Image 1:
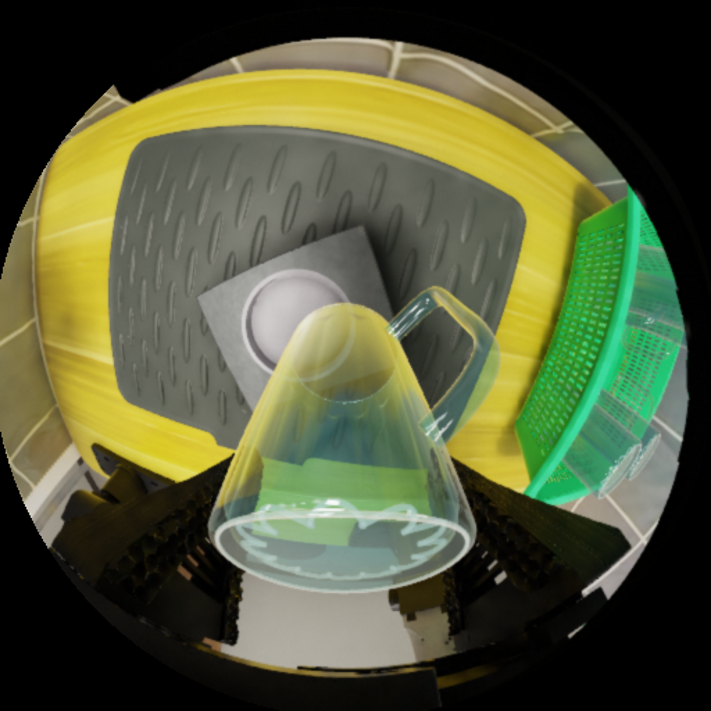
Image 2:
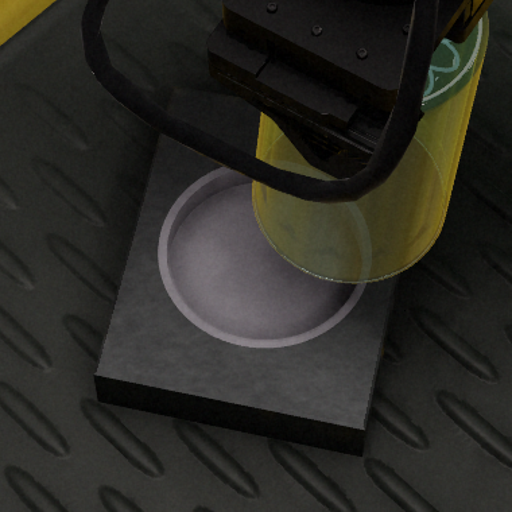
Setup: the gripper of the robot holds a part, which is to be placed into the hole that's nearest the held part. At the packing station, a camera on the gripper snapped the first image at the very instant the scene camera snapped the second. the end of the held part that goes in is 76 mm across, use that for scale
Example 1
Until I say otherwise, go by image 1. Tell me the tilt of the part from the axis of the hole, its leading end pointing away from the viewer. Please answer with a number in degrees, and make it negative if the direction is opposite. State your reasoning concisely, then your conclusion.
If it were straight, the part would be seen about 21° from end-on
It's seen about 25° from end-on
Its back end leans 25 - 21 = 4° away from the viewer, so its leading end points toward the viewer
Answer: -4
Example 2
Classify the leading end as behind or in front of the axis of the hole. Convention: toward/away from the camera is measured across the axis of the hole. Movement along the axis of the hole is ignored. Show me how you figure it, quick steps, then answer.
Image 1: leading end at (344, 357), hole at (296, 328)
Image 2: leading end at (349, 195), hole at (264, 251)
Let g be the gap along the axis, d the offset away from image 1's camera, and s the offset to the right in image 1
s ≈ 37.4 mm
In image 1 it looks -2.2 mm out along the axis: 0.3 g + 0.89 d - 0.33 s = -2.2
In image 2 it looks 22.0 mm out along the axis: 0.46 g - 0.65 d + 0.6 s = 22.0
Solving: g = 10.3 mm, d = 7.9 mm
Answer: behind
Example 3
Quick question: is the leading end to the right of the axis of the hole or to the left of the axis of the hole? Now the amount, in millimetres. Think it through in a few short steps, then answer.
Leading end at (344, 357), hole at (296, 328)
Gap along the axis ≈ 10.4 mm
Pushed straight in, it lands at (344, 352)
Its miss has a component of 52.5 px to the right
Scale that way ≈ 1.4 px/mm
Offset = 52.5 / 1.4 = 37.5 mm
Answer: 37.5 mm right
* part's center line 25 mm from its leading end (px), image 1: (344, 375)
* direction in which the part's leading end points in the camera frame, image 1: [-0.03, -0.41, 0.91]
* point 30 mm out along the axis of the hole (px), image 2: (264, 214)
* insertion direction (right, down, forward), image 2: [0.08, 0.49, 0.87]
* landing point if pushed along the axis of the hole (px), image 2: (348, 208)
